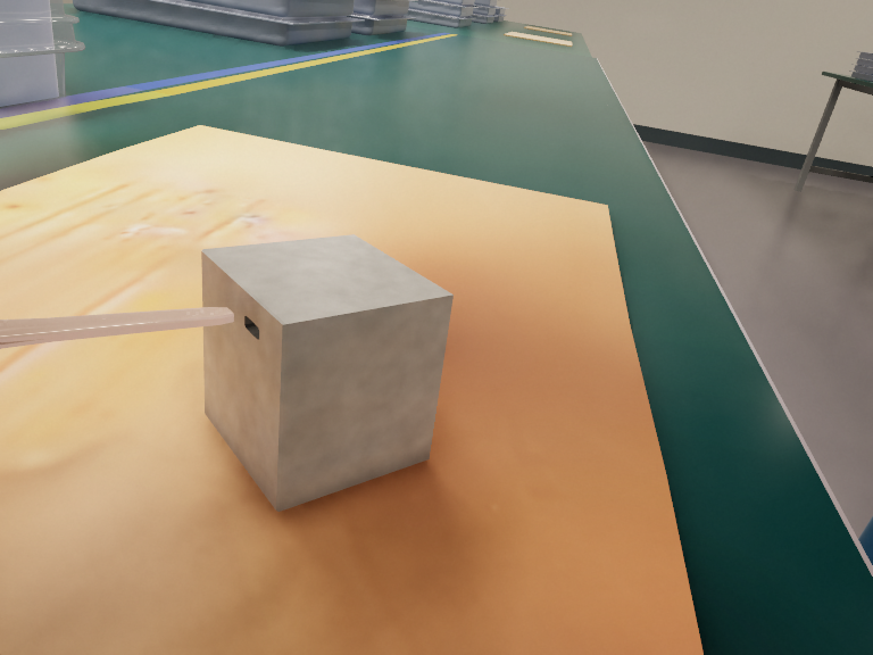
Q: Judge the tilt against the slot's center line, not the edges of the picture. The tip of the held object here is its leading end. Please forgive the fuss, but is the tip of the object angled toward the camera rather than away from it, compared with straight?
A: No
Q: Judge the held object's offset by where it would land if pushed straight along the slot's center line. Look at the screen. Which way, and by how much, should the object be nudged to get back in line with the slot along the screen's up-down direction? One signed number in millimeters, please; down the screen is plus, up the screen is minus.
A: +3.1 mm
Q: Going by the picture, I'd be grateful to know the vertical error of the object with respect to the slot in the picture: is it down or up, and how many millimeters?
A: Up, 3.1 mm
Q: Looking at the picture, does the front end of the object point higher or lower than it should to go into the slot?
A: lower
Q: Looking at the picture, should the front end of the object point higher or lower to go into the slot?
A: higher
